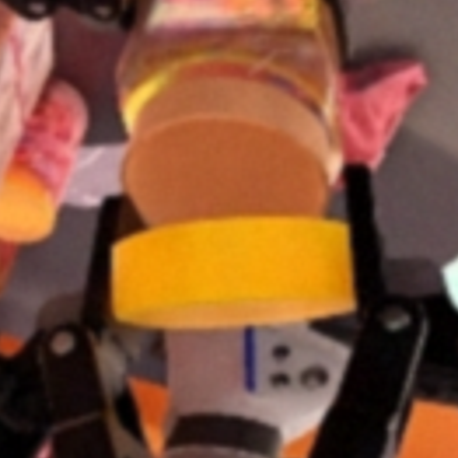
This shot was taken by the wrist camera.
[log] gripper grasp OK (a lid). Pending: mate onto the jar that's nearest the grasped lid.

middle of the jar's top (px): (224, 192)
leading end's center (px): (237, 249)
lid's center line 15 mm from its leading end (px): (241, 312)
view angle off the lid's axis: 78.4 degrees
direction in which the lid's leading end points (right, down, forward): [-0.07, -0.95, 0.31]
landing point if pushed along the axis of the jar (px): (243, 192)
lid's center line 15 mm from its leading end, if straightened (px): (231, 303)

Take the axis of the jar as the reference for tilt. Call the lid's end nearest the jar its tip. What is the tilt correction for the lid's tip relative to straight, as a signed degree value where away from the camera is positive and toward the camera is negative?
+22.9°

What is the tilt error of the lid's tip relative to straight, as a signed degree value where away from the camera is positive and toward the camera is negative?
-22.9°

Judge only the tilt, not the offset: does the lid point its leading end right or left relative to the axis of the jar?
left

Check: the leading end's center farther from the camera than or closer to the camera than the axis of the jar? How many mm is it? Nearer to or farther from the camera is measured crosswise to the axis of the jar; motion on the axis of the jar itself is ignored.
closer, 0.9 mm

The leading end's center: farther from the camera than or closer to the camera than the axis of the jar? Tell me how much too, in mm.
closer, 0.9 mm
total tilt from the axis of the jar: 24.9 degrees
